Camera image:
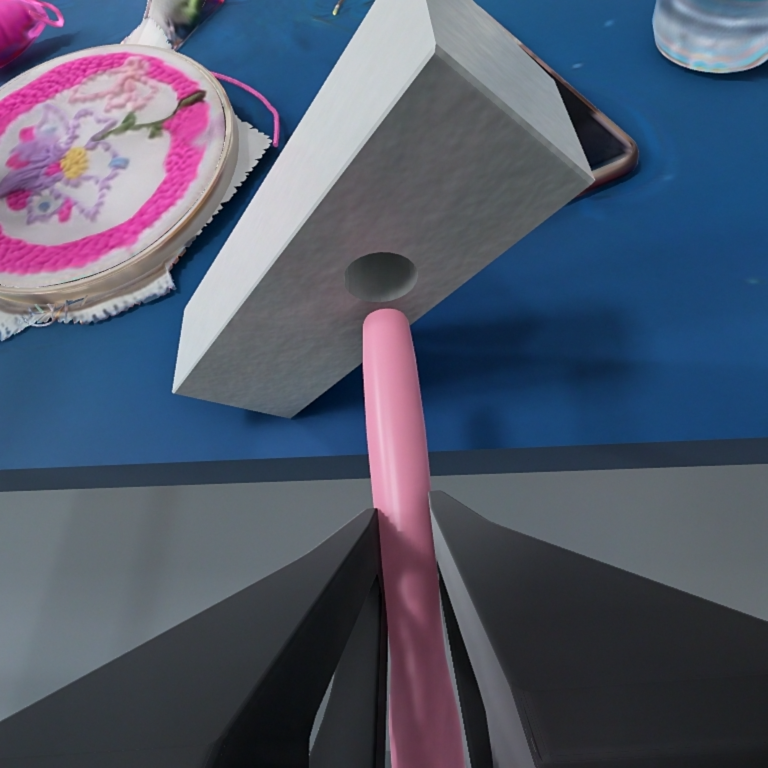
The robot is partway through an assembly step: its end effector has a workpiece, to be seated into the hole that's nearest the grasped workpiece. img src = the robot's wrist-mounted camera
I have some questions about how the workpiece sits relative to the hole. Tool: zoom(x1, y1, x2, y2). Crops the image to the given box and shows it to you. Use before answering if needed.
zoom(190, 190, 510, 510)
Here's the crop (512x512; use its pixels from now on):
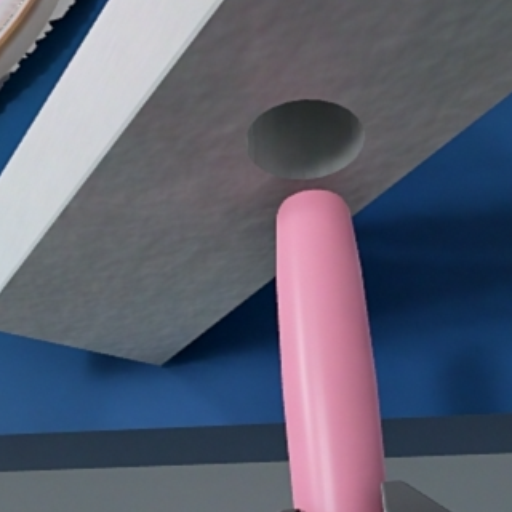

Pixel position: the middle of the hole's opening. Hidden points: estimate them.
(304, 142)

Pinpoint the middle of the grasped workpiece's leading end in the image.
(312, 208)

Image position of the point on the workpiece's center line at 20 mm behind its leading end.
(323, 321)

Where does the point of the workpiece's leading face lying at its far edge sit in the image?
(314, 226)

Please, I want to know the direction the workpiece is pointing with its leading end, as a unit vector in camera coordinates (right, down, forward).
[-0.08, -0.91, 0.41]

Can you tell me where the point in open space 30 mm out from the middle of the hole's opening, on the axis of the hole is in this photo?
(320, 318)

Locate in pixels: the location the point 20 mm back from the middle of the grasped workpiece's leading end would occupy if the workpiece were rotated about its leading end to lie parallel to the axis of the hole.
(322, 317)

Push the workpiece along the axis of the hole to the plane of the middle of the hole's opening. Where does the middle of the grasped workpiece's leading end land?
(310, 187)

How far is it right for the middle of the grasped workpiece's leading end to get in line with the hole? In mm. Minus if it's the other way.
0

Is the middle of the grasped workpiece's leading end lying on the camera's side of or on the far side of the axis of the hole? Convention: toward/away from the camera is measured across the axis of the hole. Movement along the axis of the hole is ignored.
Far side

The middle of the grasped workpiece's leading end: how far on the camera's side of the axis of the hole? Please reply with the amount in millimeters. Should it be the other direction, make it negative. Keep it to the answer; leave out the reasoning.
-11

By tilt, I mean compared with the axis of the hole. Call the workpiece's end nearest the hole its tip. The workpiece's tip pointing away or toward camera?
toward

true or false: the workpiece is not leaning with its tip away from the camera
true
